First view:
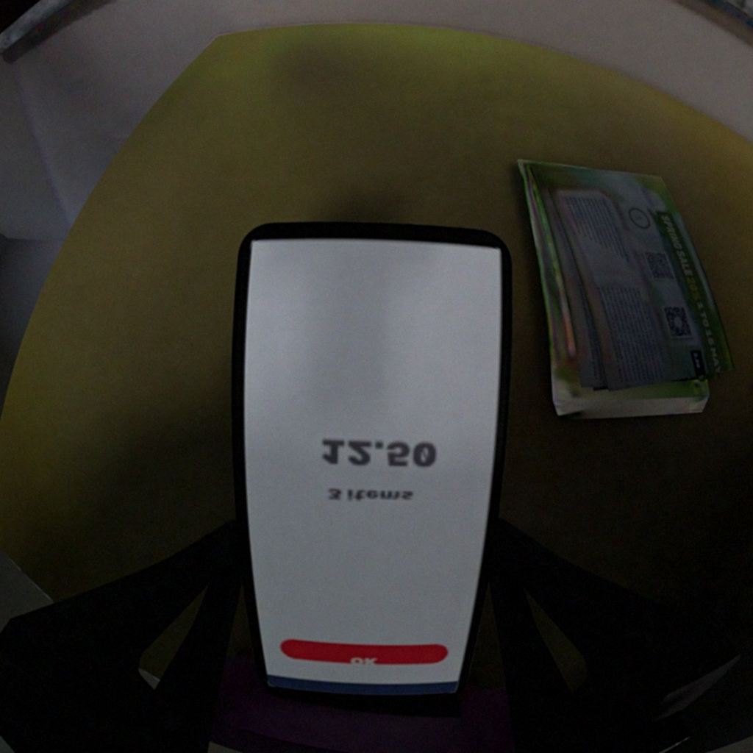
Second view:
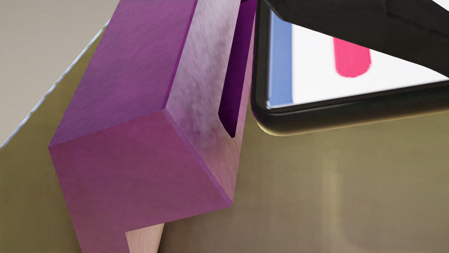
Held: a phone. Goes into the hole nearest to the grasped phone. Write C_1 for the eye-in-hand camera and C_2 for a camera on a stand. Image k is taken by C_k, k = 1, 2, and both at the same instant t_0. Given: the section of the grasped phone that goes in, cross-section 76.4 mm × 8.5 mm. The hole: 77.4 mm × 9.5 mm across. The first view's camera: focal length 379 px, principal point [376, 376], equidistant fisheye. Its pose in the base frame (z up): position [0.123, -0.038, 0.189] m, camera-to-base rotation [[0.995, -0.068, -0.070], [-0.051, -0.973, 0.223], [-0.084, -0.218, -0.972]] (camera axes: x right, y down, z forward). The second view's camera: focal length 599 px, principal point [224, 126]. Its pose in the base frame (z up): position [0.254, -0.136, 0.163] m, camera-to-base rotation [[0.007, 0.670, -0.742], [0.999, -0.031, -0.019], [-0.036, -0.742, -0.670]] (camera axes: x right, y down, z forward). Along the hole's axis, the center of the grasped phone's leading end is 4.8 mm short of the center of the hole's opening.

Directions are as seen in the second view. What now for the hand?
Swing the phone's rear end 8° toward the top of the picture and 6° to the near side, pivoting on its leading end. Twist it 6° clockwise, as seen from its rear end. Then push it straight in.
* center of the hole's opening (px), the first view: [362, 701]
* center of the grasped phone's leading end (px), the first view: [361, 695]
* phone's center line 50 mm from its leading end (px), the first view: [364, 598]
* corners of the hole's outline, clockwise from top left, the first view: [268, 674], [463, 697], [463, 716], [261, 692]
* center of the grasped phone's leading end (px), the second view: [255, 39]
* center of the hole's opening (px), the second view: [241, 44]
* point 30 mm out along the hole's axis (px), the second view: [335, 11]
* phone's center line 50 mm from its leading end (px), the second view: [428, 5]
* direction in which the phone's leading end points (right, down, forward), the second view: [-0.95, 0.15, 0.27]
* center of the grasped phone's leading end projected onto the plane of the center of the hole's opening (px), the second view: [241, 44]
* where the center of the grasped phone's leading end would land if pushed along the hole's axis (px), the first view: [361, 701]
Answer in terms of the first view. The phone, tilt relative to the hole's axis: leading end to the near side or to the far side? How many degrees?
near side, 10°
